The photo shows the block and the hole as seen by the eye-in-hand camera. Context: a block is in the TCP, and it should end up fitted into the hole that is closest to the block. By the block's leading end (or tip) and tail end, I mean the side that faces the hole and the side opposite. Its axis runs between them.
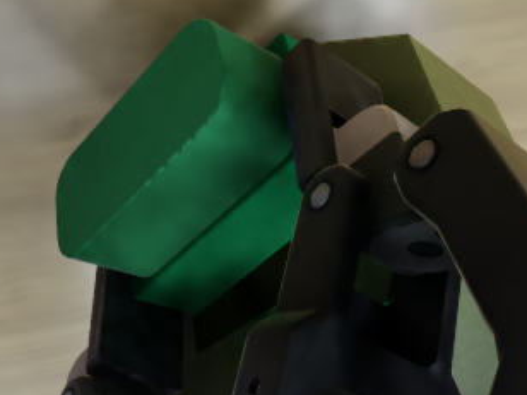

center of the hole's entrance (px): (279, 234)
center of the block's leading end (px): (265, 193)
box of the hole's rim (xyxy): [185, 106, 406, 355]
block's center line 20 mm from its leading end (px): (200, 168)
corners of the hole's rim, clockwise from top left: (185, 243), (366, 106), (406, 222), (196, 355)
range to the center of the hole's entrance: 17.9 cm
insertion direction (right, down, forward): [0.74, 0.38, 0.55]
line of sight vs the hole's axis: 49 degrees
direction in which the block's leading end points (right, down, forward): [0.76, 0.31, 0.56]
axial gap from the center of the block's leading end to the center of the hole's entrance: 5.5 mm
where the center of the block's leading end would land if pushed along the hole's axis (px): (281, 201)
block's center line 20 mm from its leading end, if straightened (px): (202, 162)
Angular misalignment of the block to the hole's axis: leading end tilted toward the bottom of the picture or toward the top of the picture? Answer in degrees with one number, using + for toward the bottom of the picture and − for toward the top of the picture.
-4
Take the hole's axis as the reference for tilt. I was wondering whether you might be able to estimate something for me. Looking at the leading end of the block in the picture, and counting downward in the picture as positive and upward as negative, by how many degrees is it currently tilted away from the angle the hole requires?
-4°
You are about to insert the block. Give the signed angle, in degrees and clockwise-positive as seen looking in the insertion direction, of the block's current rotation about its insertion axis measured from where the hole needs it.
-2°
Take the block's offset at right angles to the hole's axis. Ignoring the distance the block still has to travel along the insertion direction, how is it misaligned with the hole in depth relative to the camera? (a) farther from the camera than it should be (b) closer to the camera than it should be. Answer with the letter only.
a
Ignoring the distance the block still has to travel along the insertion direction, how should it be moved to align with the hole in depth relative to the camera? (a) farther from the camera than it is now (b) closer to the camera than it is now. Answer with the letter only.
b
